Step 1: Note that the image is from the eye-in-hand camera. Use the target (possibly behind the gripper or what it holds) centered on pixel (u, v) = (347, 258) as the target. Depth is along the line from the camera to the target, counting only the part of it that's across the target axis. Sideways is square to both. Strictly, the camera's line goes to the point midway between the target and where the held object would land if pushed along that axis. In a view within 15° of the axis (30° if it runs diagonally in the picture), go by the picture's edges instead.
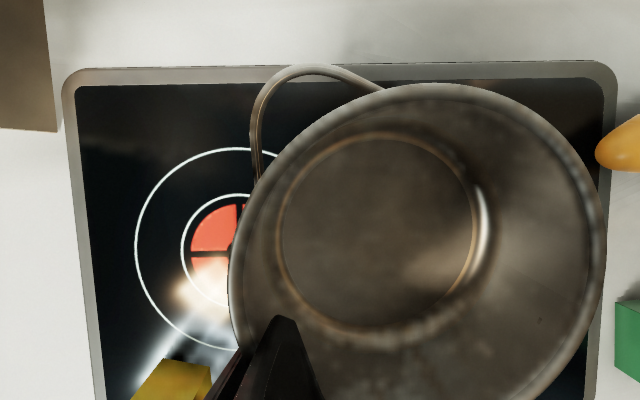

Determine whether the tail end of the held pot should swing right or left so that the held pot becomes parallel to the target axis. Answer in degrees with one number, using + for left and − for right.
1

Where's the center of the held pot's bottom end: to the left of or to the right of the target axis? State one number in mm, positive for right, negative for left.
19.3

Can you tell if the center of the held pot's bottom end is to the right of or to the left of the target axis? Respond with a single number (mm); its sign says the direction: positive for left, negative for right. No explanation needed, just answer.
-19.3

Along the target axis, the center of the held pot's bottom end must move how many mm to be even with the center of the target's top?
13.6 mm

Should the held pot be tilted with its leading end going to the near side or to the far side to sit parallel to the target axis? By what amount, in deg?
Far side, 6°

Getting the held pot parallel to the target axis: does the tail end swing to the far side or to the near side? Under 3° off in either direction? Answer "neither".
Near side

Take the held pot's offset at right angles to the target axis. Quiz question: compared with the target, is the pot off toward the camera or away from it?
Toward it

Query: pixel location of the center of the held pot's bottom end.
[379, 237]

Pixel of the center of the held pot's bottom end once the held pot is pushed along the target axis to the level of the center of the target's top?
[374, 231]
